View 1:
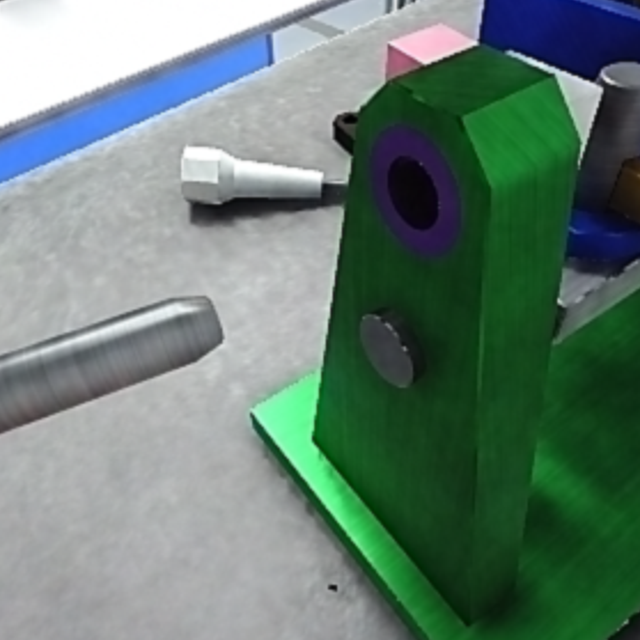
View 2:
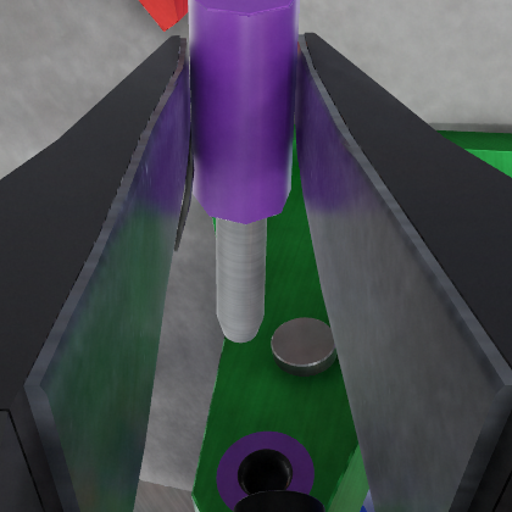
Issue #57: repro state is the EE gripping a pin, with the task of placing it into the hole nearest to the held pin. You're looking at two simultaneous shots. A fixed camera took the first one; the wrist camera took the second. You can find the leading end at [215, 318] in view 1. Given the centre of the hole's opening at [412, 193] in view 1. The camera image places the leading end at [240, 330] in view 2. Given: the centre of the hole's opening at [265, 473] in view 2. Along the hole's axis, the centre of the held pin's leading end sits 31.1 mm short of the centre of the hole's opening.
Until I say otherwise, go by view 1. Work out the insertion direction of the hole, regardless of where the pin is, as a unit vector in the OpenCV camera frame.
[0.81, -0.48, 0.34]

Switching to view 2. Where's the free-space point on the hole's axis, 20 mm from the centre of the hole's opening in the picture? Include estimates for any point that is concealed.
[248, 391]

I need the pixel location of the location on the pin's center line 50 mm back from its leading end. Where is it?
[243, 75]

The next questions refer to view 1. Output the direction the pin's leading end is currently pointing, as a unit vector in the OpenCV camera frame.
[0.90, -0.35, 0.25]

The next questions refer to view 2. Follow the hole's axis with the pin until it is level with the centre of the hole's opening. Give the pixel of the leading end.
[265, 460]

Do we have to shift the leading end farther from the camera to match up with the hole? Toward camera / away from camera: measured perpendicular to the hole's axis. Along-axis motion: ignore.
no

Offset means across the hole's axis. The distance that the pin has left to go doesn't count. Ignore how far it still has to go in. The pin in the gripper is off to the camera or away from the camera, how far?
Away from the camera, 3 mm.

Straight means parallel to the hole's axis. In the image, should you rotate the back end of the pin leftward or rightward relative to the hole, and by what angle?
Leftward, 8.5°

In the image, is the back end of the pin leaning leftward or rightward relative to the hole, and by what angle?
Rightward, 8.5°

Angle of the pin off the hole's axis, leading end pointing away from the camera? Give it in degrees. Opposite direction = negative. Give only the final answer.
+6.1

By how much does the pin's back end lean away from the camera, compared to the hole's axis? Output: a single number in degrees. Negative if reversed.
-6.1

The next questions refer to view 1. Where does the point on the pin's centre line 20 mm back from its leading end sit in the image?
[42, 379]

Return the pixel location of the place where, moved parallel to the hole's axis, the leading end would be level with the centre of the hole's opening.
[414, 212]

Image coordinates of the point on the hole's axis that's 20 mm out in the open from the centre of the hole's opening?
[288, 258]
